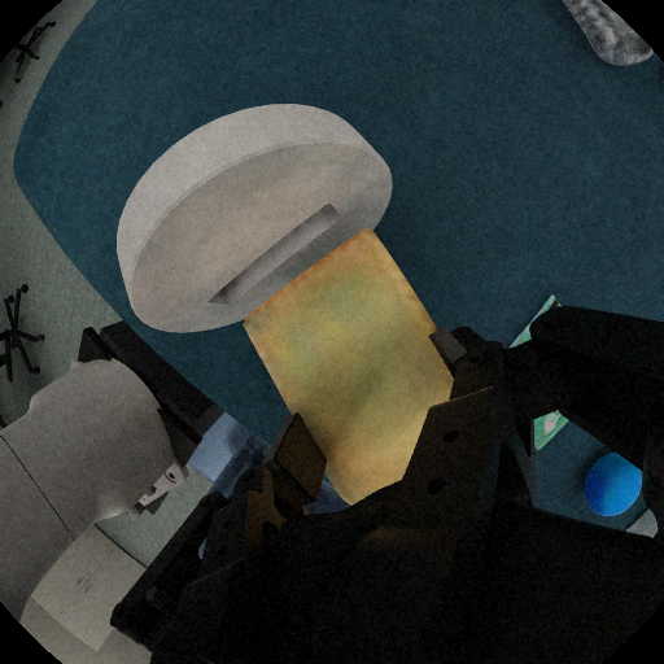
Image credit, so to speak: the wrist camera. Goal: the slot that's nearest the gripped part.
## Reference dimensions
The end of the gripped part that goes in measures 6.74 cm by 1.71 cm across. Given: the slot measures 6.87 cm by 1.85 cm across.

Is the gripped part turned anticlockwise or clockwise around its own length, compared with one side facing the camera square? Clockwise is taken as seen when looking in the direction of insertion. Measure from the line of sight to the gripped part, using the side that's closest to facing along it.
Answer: Anticlockwise

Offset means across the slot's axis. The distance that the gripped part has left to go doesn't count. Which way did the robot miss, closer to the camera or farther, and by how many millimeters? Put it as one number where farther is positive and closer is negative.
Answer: +2.8 mm

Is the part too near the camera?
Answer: No

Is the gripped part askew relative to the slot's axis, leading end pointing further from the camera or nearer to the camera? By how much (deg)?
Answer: 1.1 degrees nearer
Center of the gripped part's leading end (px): (306, 275)
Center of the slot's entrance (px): (272, 259)
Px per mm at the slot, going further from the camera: 1.0

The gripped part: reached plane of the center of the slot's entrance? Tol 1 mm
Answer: No
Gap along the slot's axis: 13.2 mm
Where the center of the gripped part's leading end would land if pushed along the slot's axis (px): (291, 251)
